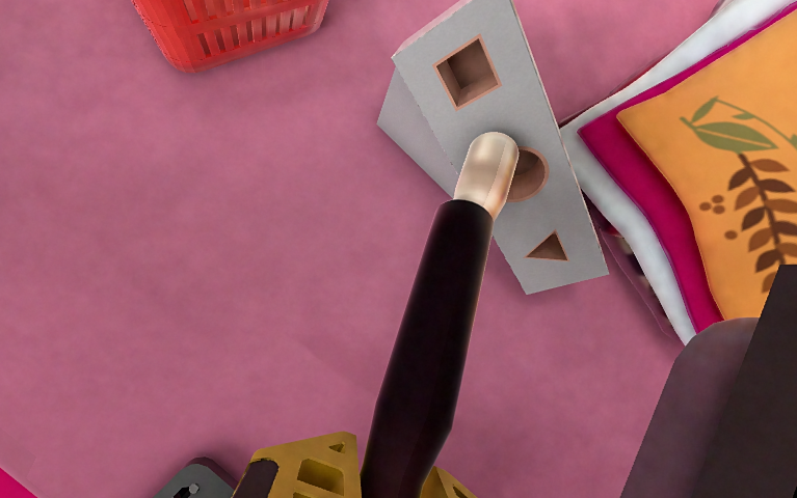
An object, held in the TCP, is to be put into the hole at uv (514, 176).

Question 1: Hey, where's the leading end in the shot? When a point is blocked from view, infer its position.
[493, 151]

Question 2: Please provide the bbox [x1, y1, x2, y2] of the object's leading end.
[469, 130, 518, 170]

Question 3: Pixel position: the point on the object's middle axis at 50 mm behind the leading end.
[473, 230]

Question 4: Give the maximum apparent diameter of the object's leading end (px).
49 px

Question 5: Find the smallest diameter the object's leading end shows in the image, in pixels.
40 px

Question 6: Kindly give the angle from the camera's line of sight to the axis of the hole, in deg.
30 degrees

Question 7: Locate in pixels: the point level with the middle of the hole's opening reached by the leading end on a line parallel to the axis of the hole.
[493, 146]

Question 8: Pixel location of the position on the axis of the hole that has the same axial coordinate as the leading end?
[514, 181]

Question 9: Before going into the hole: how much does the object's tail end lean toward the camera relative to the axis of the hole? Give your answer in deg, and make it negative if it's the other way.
-11

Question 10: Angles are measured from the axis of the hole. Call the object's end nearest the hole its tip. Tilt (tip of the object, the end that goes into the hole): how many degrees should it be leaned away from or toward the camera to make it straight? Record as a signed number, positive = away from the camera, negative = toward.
11°

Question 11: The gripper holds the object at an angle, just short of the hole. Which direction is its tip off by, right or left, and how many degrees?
Right, 9 degrees

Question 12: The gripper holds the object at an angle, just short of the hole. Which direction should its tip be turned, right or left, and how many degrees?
Left, 9 degrees

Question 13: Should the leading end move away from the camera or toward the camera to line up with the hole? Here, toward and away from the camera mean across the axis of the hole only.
away

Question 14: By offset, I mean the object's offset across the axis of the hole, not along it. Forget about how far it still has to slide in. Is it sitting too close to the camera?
Yes

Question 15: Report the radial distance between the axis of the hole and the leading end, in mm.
19.5 mm

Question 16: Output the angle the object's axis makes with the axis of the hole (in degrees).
14 degrees
